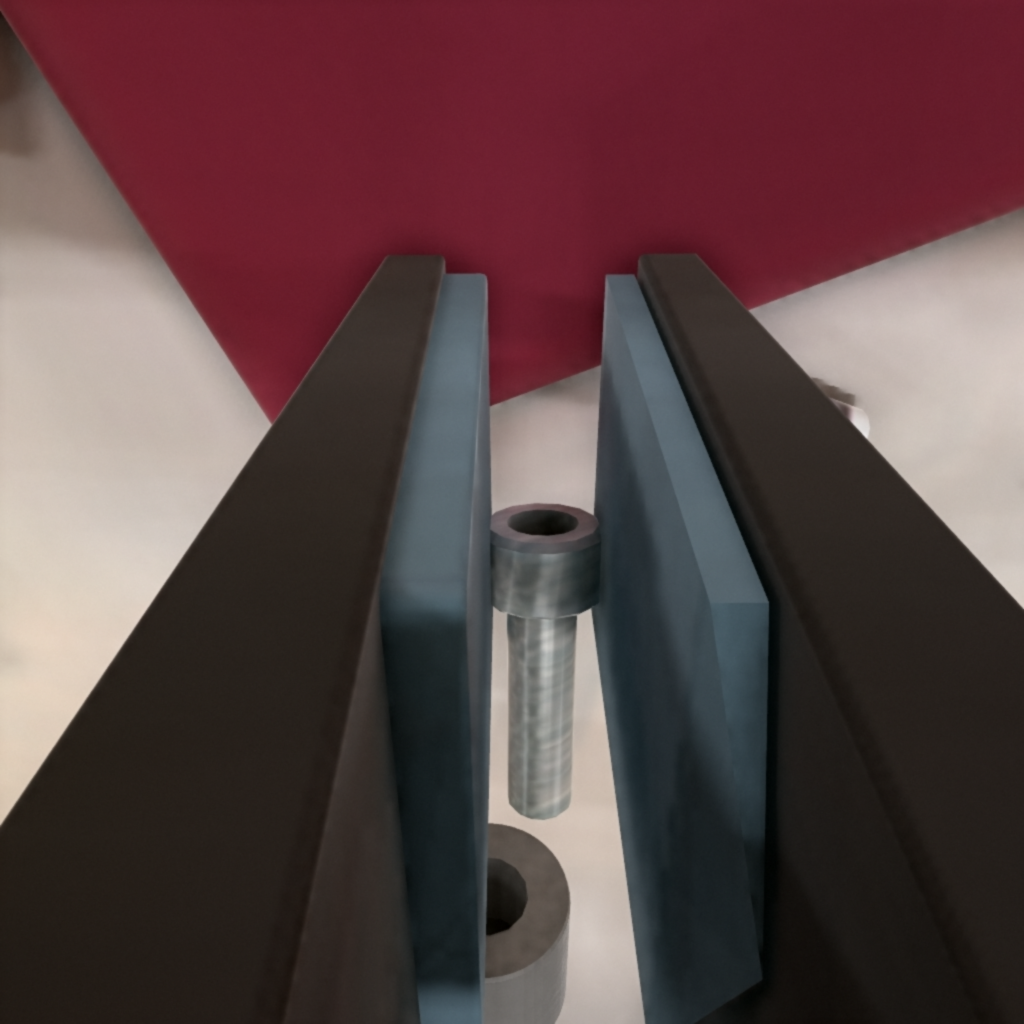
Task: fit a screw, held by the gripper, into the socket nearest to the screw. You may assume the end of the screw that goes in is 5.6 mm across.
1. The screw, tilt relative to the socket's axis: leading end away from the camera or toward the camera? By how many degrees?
Toward, 15°
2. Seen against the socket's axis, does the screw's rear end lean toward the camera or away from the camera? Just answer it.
Away
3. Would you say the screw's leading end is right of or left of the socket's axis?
Right
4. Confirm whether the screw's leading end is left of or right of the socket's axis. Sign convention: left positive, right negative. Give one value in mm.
-5.0
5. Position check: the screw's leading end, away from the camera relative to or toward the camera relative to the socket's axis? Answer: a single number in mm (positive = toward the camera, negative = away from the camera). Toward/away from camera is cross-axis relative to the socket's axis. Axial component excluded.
0.3
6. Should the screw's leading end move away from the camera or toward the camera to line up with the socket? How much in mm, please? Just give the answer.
Away, 0.3 mm
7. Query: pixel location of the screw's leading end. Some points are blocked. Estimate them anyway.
(539, 801)
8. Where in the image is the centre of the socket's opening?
(485, 894)
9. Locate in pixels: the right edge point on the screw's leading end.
(572, 801)
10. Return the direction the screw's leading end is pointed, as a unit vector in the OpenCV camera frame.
[0.00, 0.94, 0.35]
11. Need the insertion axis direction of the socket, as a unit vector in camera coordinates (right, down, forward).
[0.01, 0.82, 0.58]
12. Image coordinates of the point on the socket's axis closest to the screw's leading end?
(481, 799)
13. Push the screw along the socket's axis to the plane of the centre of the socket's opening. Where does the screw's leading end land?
(538, 896)
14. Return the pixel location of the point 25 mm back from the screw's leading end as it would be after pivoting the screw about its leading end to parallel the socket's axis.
(544, 578)
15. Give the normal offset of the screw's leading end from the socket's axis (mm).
5.1 mm
